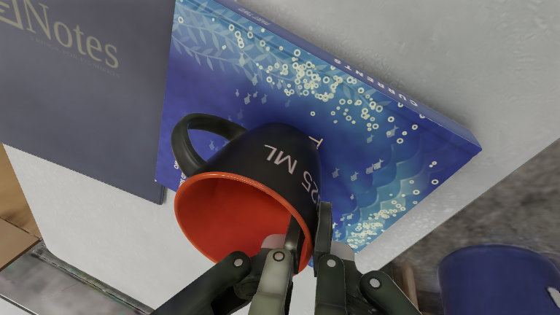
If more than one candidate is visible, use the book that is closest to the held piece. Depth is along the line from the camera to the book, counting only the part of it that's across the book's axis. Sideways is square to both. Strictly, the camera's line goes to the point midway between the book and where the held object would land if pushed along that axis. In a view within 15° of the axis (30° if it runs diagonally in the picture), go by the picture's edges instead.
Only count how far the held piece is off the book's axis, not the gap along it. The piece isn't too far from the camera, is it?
No, it isn't.

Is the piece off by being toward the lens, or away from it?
Toward the lens, 18.8 mm.
